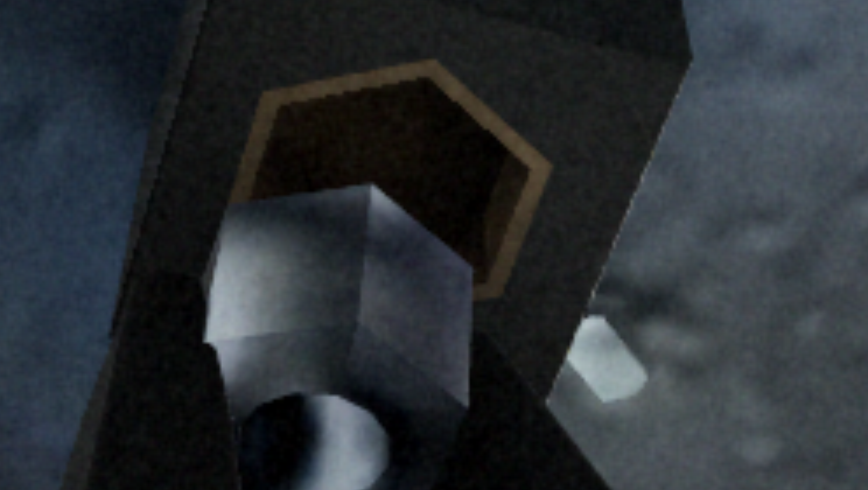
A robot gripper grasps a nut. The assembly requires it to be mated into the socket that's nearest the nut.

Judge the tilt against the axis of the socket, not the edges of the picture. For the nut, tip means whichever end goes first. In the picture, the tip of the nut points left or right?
right
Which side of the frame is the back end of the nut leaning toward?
Left
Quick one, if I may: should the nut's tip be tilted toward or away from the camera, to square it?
Away
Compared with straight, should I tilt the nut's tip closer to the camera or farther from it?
Farther from the camera.
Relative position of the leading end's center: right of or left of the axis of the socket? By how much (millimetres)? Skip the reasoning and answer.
Left, 3 mm
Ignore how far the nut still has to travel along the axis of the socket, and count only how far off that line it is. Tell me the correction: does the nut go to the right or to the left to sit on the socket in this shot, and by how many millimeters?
To the right, 3 millimeters
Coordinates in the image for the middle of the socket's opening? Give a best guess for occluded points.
x=384, y=196
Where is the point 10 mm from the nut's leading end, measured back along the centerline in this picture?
x=317, y=414
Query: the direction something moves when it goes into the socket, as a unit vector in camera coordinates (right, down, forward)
[0.04, -0.48, 0.88]
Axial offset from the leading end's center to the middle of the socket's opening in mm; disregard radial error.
9 mm
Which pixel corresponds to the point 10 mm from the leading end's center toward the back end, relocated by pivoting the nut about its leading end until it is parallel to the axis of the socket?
x=324, y=399
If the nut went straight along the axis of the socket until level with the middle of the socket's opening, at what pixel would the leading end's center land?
x=337, y=197
